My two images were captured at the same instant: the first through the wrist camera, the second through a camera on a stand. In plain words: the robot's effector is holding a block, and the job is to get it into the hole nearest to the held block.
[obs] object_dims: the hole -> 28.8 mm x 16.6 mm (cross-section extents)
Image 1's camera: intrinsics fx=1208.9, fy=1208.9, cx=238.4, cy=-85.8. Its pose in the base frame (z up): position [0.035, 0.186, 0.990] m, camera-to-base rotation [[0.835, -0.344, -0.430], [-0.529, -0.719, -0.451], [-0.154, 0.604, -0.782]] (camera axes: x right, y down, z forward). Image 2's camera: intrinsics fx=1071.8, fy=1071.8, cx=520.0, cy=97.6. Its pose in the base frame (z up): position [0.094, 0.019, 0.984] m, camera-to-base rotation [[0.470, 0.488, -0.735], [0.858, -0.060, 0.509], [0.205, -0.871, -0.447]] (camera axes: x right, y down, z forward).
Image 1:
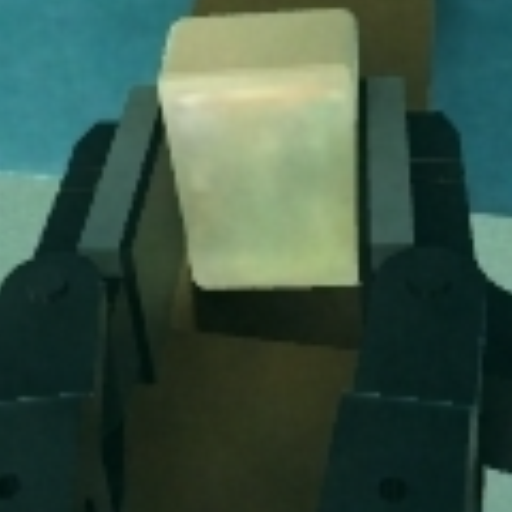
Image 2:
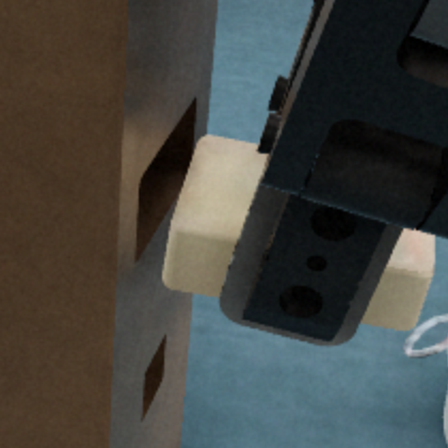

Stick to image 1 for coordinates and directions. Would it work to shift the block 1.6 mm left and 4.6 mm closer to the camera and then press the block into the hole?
Not yet. Tilt the block's tail end 5 degrees right and 4 degrees closer to the camera, pivoting on its leading end. Turn it 4 degrees clockwise, as seen from its tail end. Then make that move, and slide it straight in.
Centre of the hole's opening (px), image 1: [271, 292]
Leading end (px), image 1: [281, 256]
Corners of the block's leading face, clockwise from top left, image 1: [204, 223], [363, 221], [363, 293], [194, 293]
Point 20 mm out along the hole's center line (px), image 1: [269, 206]
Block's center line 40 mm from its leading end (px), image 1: [255, 56]
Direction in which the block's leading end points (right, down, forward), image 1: [0.11, 0.83, 0.54]
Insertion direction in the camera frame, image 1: [0.02, 0.79, 0.61]
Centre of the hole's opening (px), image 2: [167, 175]
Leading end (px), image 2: [178, 205]
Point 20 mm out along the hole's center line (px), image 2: [285, 198]
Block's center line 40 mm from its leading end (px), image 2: [410, 249]
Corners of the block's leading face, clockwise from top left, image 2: [199, 130], [190, 191], [155, 285], [163, 220]
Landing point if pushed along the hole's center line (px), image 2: [164, 202]
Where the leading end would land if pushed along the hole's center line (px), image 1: [281, 266]
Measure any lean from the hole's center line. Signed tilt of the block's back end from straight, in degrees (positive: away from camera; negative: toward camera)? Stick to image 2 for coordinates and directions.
+6°
